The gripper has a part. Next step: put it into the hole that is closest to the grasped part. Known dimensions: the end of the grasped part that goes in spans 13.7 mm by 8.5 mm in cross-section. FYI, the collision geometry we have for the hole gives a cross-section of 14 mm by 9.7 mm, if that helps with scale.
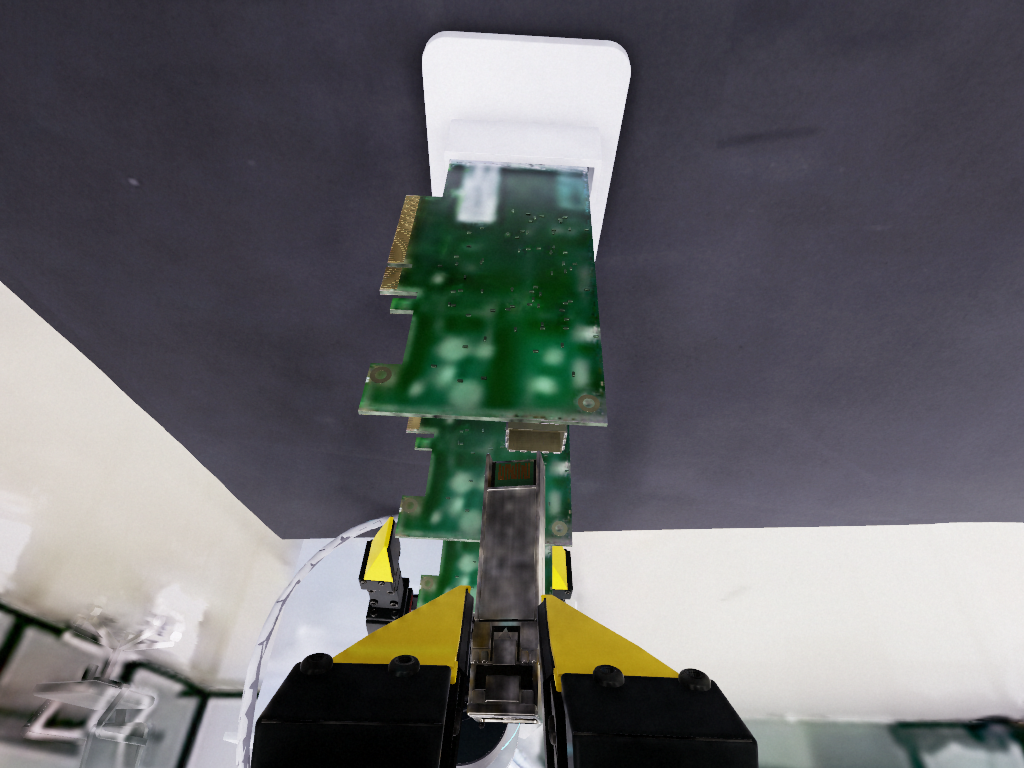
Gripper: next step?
Tilt the part's back end 3° to the near side, pivoting on its leading end. Roll it 12° clockwise, as seen from its back end. Move the part 5 mm right and 2 mm to the far side. Then push it straight in.
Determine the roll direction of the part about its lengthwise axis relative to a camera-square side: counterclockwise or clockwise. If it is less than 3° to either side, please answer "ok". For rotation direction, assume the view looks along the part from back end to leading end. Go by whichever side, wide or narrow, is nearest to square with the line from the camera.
counterclockwise
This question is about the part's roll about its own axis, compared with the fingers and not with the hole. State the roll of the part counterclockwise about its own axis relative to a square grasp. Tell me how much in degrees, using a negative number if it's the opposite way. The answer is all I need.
13
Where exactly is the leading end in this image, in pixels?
[516, 457]
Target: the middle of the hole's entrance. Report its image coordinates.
[535, 440]
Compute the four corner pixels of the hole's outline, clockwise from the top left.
[509, 428], [564, 431], [560, 452], [508, 449]
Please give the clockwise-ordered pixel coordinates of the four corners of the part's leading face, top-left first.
[485, 450], [540, 447], [545, 464], [492, 466]
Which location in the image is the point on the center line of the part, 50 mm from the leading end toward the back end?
[507, 680]
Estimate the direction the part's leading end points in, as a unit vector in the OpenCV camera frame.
[0.04, -0.81, 0.58]
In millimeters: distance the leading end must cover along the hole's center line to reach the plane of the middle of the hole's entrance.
6 mm
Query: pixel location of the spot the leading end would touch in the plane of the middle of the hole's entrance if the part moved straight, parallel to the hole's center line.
[517, 436]
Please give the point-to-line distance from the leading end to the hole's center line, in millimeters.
5 mm
